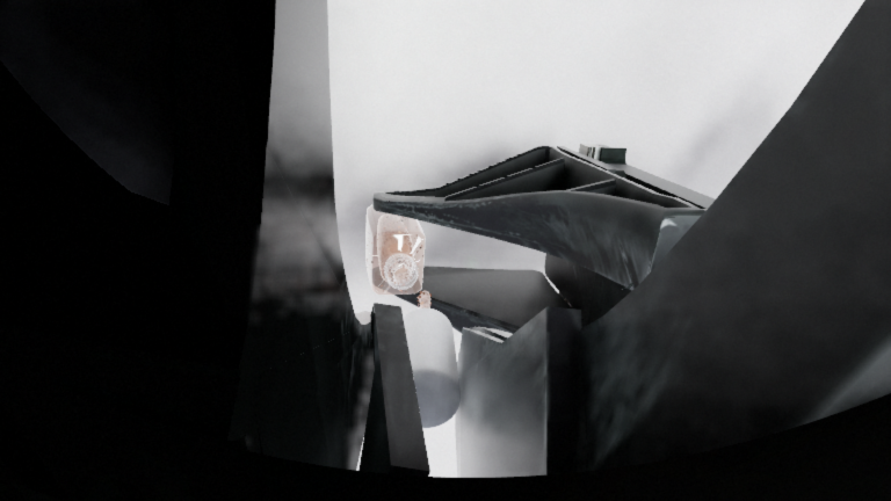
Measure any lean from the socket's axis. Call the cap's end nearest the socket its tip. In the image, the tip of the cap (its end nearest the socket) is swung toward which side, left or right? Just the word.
right
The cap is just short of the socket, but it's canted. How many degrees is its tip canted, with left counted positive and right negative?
-8.3°
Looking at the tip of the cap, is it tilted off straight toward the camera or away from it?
Away
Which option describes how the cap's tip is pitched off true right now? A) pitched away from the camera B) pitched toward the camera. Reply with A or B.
A
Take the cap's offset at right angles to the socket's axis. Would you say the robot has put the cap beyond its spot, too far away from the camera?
No
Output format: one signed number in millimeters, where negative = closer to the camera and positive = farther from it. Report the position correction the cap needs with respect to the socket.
1.2
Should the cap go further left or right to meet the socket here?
left
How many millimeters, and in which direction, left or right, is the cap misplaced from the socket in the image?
4.7 mm, right
